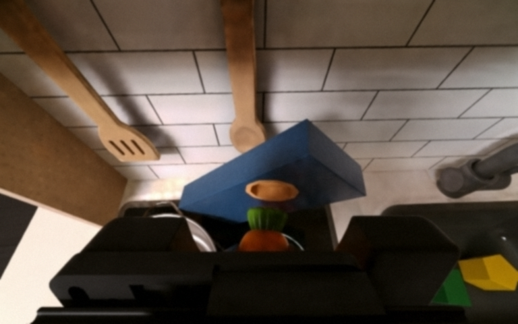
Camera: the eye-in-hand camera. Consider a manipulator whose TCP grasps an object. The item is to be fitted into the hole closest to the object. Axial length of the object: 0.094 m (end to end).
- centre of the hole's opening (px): (271, 191)
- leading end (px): (267, 207)
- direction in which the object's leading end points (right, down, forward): [0.09, -0.90, 0.43]
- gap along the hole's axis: 10.3 mm
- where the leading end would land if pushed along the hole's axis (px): (268, 195)
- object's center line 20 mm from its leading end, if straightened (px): (266, 233)
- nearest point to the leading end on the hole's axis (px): (270, 204)
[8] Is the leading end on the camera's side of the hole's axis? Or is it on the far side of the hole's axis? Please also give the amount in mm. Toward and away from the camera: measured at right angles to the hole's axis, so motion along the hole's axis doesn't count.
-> 7.2 mm to the far side
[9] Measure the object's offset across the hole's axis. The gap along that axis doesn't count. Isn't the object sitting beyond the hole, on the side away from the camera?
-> Yes
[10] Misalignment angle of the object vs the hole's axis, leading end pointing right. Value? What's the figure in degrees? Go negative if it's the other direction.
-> 1
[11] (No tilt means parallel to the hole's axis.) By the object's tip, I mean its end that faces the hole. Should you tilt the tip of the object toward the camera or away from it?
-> away
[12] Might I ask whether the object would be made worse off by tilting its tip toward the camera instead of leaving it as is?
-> Yes
